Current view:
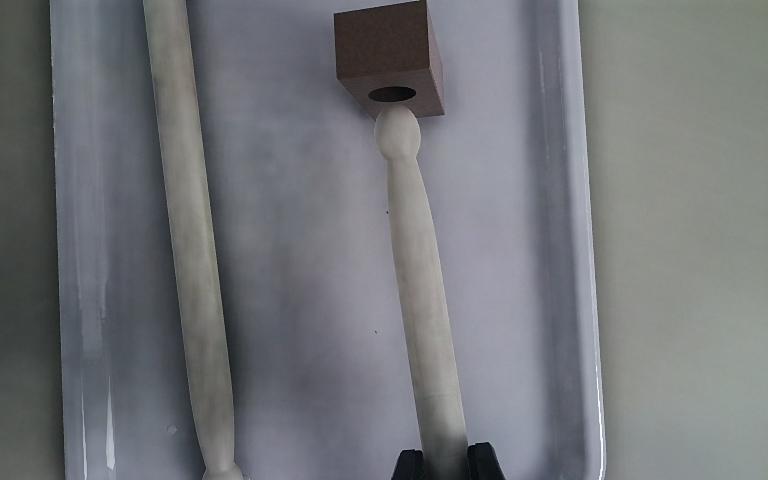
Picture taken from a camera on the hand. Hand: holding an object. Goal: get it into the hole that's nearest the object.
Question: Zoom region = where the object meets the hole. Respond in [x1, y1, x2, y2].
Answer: [270, 40, 530, 300]
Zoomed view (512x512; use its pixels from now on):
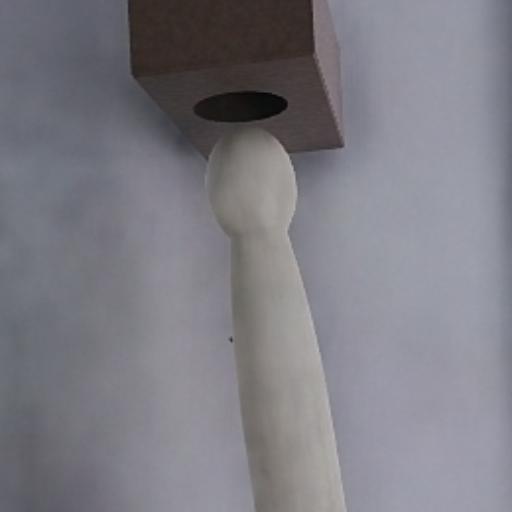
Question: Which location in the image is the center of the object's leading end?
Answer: (241, 127)
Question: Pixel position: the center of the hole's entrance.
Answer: (240, 107)
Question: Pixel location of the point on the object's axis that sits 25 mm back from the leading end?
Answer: (265, 281)
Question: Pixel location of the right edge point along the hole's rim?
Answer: (288, 104)
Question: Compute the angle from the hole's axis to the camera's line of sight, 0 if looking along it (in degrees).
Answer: 72
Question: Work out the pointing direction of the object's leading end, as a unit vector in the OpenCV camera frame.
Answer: [-0.15, -0.99, 0.05]
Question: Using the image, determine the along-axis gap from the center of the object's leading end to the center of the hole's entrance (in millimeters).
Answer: 4.0
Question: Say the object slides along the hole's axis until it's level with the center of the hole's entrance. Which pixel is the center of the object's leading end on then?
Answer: (240, 103)
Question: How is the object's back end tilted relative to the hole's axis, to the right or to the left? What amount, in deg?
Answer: 6° right
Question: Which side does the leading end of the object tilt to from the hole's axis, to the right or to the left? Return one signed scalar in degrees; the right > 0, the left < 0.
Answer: -6
